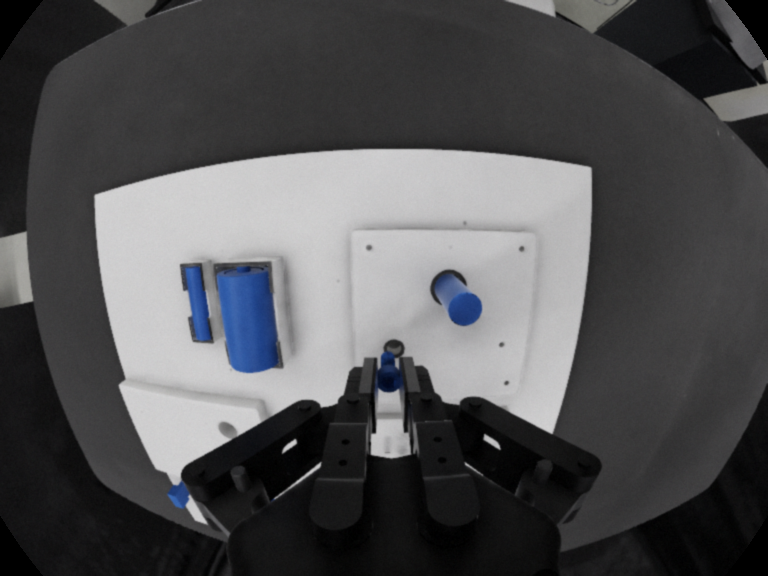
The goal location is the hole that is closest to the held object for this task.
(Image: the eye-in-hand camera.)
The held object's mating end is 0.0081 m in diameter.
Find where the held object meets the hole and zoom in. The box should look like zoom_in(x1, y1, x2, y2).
zoom_in(340, 300, 440, 400)
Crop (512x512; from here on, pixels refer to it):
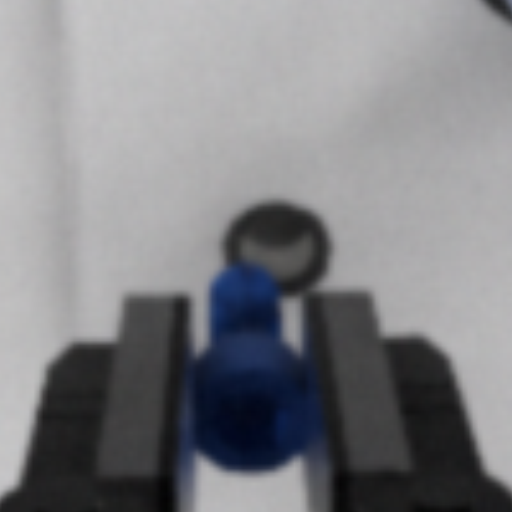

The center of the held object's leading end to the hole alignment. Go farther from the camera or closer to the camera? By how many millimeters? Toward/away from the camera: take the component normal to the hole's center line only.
2 mm closer

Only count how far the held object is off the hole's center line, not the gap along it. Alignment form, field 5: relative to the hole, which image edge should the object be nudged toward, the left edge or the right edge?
Right edge

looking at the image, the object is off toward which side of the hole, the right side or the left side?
the left side

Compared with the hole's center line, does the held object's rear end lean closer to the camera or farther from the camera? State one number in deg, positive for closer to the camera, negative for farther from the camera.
-0.6

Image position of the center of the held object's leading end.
[244, 294]

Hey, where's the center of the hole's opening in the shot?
[277, 250]

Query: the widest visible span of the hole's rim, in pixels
75

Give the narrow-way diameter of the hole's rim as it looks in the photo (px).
66

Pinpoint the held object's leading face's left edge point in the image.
[208, 295]

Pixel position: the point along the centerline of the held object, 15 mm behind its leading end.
[245, 358]

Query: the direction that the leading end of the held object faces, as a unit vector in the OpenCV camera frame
[0.00, -0.24, 0.97]

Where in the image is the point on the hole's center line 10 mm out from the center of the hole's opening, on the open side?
[279, 287]

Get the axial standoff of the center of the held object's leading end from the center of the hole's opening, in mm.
7

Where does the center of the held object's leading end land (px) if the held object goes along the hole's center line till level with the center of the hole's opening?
[244, 267]

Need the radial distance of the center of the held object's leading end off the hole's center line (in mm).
5
